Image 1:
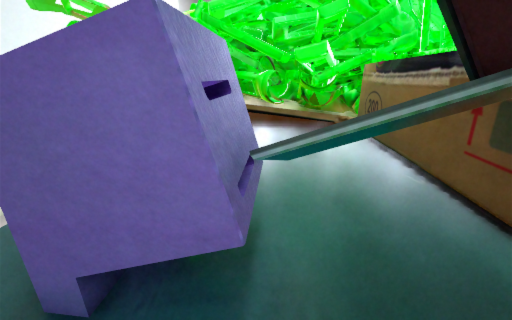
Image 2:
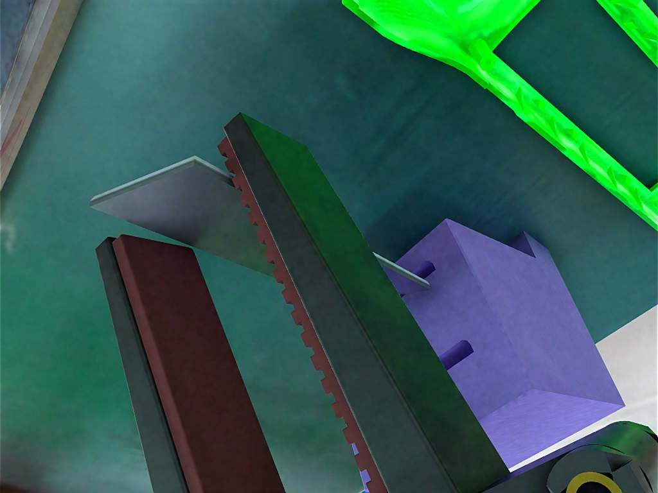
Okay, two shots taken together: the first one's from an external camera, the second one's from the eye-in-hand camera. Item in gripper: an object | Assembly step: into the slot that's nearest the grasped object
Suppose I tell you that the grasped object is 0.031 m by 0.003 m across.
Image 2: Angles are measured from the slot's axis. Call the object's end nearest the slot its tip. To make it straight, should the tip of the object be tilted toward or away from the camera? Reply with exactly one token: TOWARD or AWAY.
TOWARD
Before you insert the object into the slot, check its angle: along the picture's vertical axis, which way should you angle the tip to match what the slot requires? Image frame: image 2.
Up
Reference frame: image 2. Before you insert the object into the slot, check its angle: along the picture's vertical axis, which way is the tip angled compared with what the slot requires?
Down
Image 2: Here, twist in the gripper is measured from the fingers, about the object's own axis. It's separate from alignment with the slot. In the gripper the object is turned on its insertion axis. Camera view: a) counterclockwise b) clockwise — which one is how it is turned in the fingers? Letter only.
b
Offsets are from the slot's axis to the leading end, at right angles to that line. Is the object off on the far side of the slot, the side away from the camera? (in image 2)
No
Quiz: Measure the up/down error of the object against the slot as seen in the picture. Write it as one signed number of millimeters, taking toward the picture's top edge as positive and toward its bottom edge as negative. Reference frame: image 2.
-1 mm
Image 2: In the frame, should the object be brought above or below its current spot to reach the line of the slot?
Above
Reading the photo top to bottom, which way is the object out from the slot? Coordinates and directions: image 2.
Toward the bottom
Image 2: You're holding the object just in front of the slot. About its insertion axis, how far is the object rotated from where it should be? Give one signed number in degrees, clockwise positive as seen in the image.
+23°
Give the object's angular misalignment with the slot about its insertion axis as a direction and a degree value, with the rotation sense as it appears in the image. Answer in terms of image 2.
clockwise 23 deg
